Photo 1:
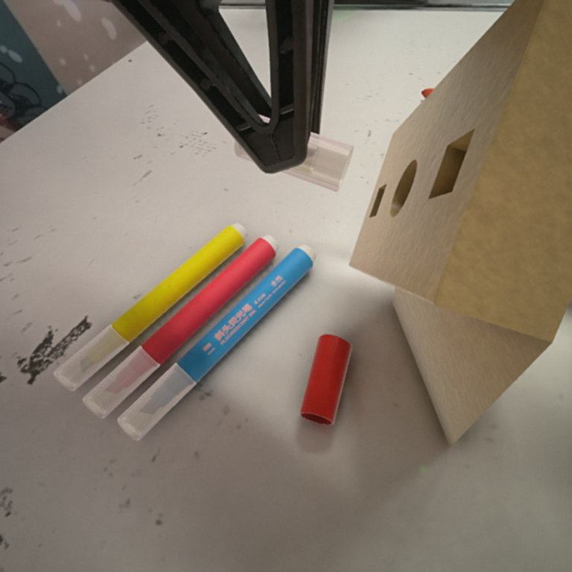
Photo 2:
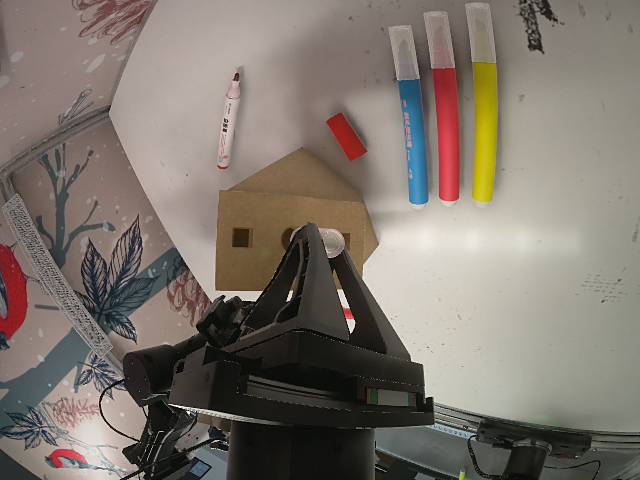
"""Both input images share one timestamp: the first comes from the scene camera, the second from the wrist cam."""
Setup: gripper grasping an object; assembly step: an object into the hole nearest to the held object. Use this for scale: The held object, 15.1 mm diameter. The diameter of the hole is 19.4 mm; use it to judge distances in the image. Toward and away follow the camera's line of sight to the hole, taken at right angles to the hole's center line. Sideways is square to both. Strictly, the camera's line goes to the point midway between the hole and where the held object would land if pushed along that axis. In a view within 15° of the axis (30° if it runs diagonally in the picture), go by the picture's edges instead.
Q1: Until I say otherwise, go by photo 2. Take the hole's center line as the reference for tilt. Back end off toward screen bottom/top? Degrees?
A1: Toward screen bottom, 3°

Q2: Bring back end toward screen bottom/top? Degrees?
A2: Toward screen top, 3°

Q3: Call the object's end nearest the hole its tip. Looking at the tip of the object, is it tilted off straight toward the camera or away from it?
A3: Toward

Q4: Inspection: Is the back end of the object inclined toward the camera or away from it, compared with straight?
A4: The back end is inclined 8° away from the camera.

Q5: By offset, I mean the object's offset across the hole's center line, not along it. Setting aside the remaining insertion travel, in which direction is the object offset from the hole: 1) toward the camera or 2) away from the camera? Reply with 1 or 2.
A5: 1

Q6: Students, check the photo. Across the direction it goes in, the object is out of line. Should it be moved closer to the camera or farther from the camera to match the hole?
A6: Farther
